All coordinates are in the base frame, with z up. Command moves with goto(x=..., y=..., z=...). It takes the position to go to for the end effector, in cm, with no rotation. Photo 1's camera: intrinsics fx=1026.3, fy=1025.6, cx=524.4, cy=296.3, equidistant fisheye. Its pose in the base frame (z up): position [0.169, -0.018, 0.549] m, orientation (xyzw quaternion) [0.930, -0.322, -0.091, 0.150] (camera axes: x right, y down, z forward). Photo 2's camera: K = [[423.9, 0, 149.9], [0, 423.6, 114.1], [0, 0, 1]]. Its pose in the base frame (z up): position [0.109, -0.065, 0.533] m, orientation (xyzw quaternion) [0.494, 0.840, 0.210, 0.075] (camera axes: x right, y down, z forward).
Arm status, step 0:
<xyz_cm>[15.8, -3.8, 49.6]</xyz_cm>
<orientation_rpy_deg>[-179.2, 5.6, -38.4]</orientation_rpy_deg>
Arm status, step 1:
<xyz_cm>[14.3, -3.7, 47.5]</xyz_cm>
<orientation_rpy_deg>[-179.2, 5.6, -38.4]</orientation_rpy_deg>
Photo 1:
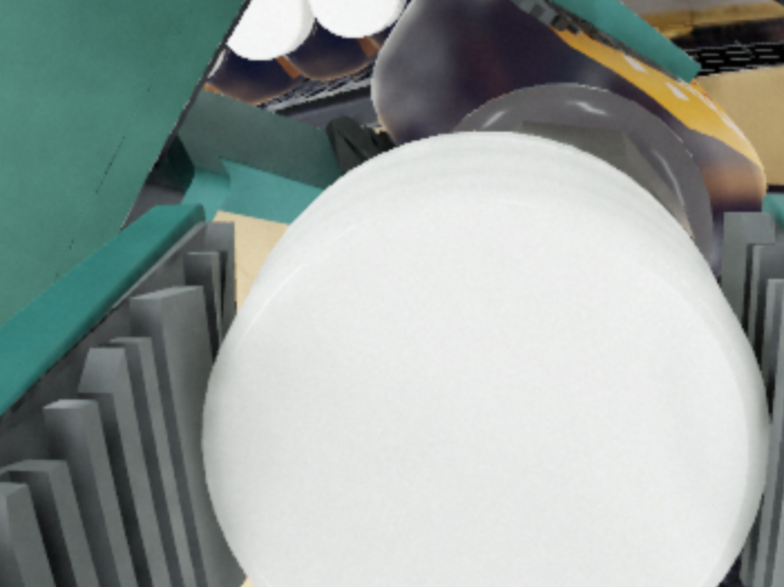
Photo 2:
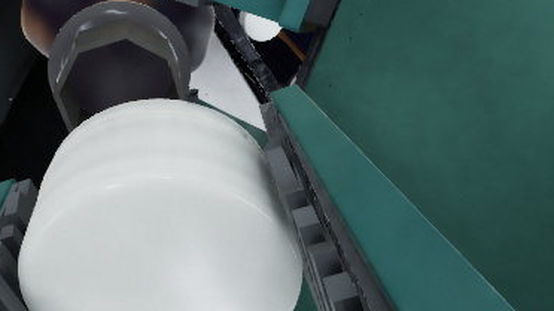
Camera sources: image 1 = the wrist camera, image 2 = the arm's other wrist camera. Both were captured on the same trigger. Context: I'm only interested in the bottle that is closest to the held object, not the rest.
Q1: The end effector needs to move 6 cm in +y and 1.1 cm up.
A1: goto(x=14.3, y=2.3, z=48.6)
